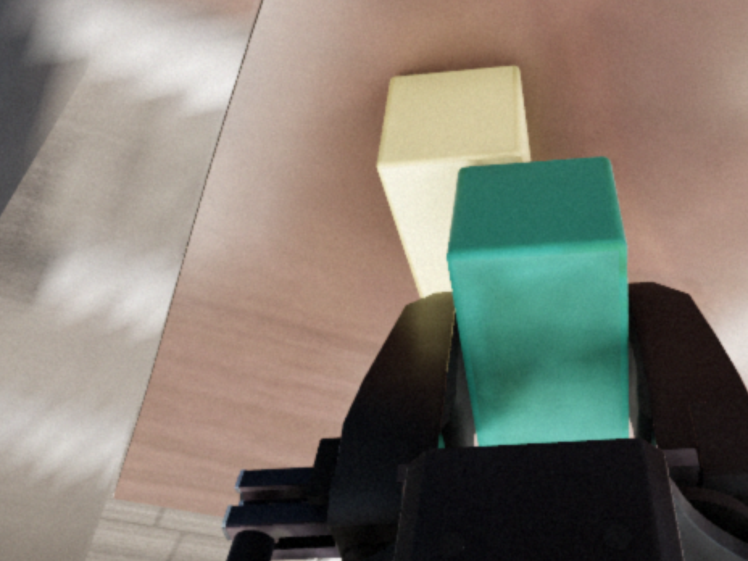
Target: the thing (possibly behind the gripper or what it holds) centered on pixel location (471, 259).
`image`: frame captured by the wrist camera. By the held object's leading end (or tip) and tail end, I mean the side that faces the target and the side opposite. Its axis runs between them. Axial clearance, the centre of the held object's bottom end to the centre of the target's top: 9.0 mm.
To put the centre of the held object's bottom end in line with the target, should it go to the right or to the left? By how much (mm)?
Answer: Left, 15.5 mm

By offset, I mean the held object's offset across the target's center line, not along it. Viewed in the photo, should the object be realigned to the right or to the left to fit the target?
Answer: Left
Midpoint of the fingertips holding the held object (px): (545, 316)
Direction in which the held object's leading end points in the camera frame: [0.00, -0.55, 0.83]
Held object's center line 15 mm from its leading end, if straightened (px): (546, 345)

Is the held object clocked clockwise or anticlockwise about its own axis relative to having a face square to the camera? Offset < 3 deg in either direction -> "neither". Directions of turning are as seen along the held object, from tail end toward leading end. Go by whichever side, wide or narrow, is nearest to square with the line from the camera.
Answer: neither
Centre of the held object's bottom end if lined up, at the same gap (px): (470, 292)
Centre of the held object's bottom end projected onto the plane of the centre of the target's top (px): (542, 252)

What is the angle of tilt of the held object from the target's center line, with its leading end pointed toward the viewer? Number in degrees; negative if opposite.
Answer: -13.8

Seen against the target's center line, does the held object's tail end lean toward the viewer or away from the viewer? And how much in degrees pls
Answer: Toward, 13.8 deg

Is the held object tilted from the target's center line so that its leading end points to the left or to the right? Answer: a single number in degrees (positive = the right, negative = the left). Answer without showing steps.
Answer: 0.6
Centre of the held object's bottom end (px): (544, 284)

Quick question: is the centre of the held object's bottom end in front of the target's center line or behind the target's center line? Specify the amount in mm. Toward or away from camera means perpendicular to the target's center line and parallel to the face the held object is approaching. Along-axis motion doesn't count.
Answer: In front, 2.7 mm

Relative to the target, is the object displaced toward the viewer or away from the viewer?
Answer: Toward the viewer
